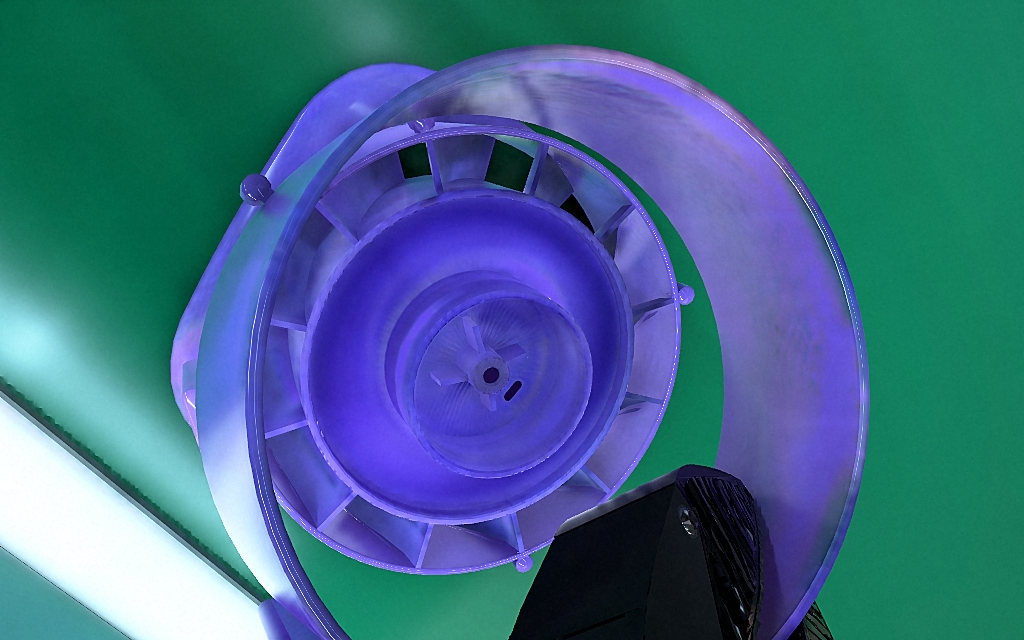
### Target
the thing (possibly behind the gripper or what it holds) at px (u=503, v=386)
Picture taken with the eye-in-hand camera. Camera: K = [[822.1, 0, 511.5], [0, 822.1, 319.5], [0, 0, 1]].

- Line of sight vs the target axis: 28°
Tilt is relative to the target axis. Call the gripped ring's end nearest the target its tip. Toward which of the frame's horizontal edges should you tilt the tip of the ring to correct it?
Toward the top edge
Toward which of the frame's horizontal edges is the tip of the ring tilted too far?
Toward the bottom edge
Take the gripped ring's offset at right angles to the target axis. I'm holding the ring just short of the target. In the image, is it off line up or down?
up
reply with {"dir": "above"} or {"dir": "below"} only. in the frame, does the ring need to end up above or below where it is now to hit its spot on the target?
{"dir": "below"}
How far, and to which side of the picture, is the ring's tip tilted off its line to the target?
4° to the left
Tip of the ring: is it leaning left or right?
Left.
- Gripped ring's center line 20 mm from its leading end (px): (537, 386)
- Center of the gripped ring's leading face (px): (499, 385)
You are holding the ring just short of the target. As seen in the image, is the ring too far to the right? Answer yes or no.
No
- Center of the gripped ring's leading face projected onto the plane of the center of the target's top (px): (471, 359)
